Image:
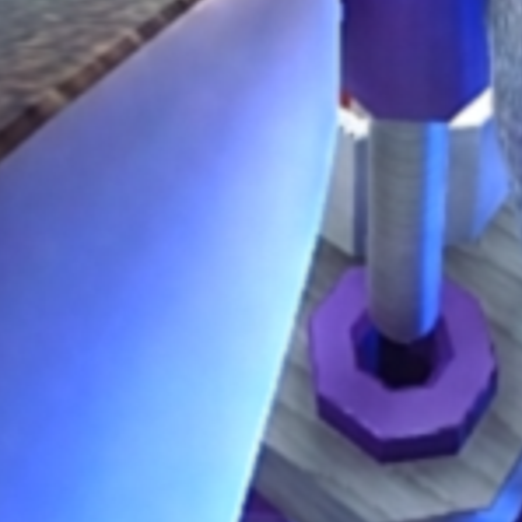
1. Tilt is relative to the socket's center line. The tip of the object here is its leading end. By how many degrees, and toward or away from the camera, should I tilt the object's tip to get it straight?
8 degrees, toward the camera.
